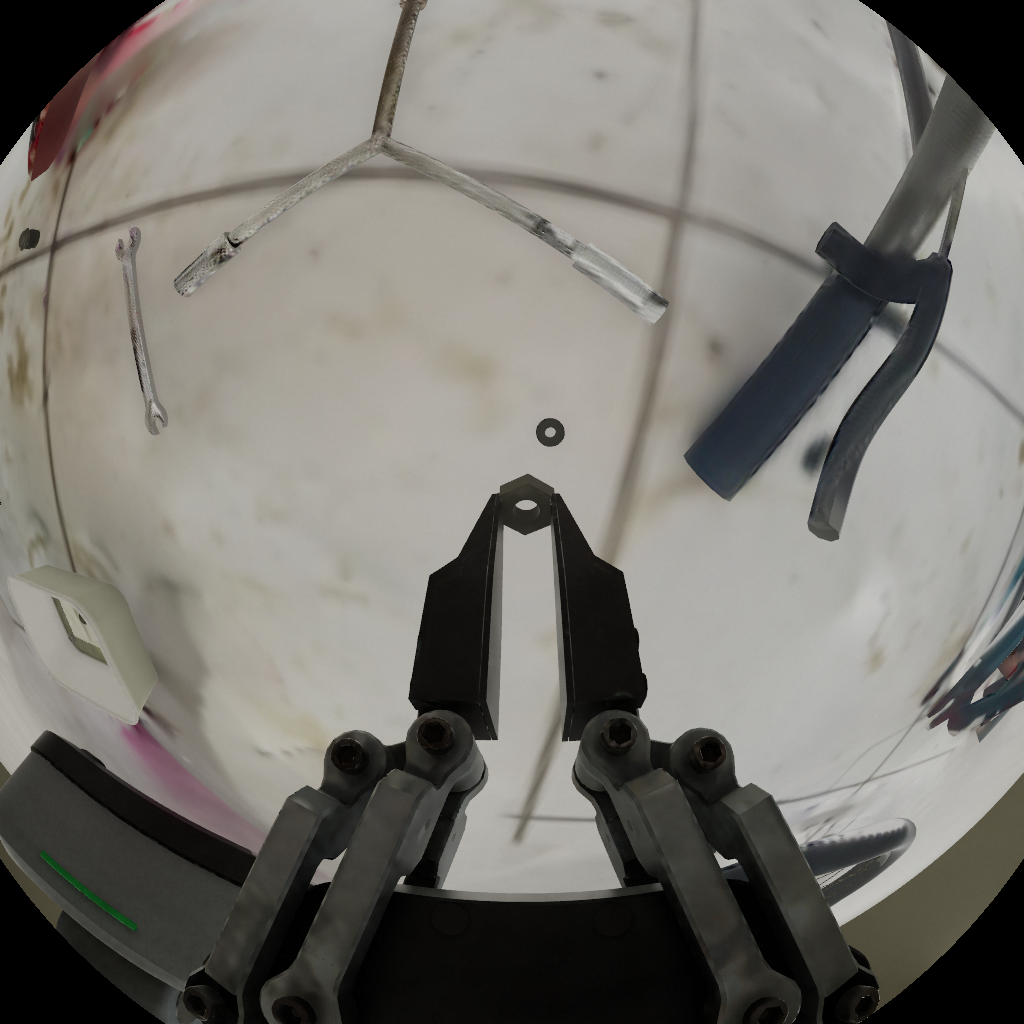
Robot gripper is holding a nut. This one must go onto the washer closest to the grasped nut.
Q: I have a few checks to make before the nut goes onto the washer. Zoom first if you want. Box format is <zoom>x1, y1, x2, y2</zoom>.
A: <zoom>440, 360, 630, 550</zoom>
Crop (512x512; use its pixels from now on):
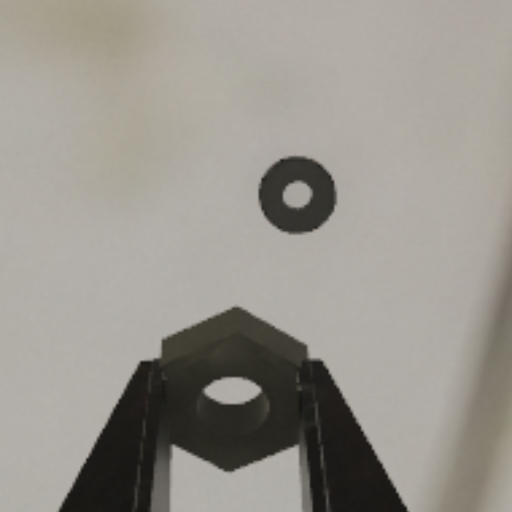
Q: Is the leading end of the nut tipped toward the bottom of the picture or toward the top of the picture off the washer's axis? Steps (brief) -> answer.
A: Leading end at [232, 372]
10 mm back along its center line: [233, 432]
If it were straight, that would be at [233, 408]
The difference has a component of 25.5 px toward the bottom of the picture
At about 10.31 px/mm, that's 25.5 / 10.31 = 2.5 mm
Its tail end leans asin(2.5 / 10) = 14° that way, so its leading end points toward the top of the picture
So: up
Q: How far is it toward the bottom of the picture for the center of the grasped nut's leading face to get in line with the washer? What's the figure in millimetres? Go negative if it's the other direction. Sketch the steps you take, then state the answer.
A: Leading end at [232, 372], washer at [297, 196]
Gap along the axis ≈ 81.9 mm
Pushed straight on, it lands at [228, 216]
Its miss has a component of 20.6 px toward the bottom of the picture
Scale that way ≈ 5.89 px/mm
Offset = 20.6 / 5.89 = 3.5 mm
So: -3.5
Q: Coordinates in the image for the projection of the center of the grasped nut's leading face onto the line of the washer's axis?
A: [349, 340]
